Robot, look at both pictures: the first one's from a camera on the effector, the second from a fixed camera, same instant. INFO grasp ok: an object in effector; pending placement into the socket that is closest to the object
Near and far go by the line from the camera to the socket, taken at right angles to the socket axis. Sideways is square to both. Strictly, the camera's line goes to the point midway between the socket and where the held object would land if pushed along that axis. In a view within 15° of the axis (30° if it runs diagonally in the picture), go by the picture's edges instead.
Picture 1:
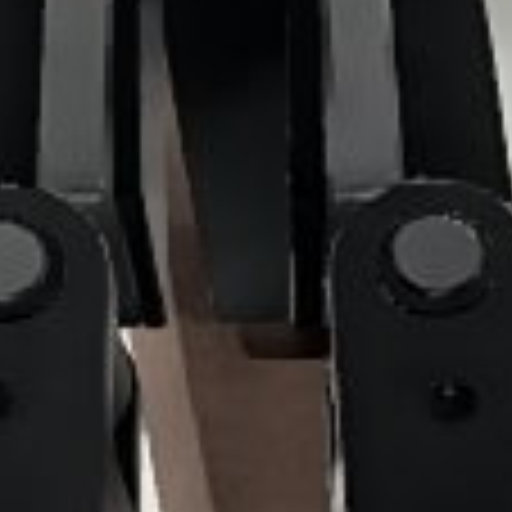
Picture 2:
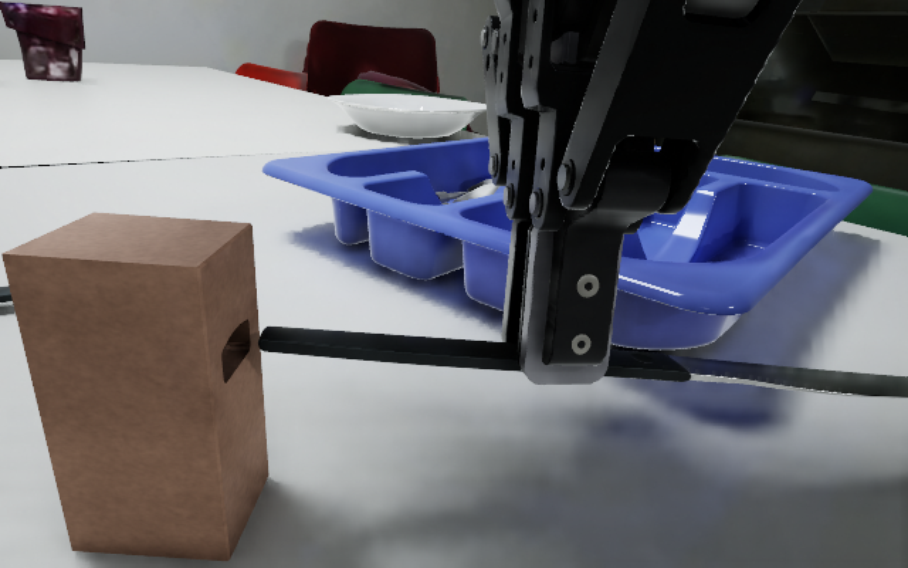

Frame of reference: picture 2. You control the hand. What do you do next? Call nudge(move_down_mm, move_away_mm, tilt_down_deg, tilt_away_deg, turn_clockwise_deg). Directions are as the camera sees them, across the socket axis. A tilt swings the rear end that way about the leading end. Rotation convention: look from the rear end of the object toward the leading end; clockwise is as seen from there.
nudge(2.9, -6.1, 0, -11, -7)
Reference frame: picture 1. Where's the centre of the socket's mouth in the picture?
[308, 323]
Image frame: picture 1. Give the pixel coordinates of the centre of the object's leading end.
[256, 315]
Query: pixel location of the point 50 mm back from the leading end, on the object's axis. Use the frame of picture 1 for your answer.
[237, 58]
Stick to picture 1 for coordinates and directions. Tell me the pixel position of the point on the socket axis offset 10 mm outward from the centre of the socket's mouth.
[324, 288]
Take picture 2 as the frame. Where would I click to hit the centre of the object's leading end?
[259, 337]
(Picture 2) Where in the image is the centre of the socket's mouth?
[236, 348]
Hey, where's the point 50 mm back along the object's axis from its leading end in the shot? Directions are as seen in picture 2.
[461, 352]
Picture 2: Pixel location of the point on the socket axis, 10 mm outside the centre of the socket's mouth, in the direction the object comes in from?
[280, 351]
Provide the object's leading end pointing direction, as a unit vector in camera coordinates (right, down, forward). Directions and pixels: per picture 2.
[-0.98, -0.09, -0.20]
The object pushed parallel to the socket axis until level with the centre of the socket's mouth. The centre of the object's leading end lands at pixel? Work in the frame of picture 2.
[247, 336]
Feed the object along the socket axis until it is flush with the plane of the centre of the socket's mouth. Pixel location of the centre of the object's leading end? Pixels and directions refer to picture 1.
[252, 326]
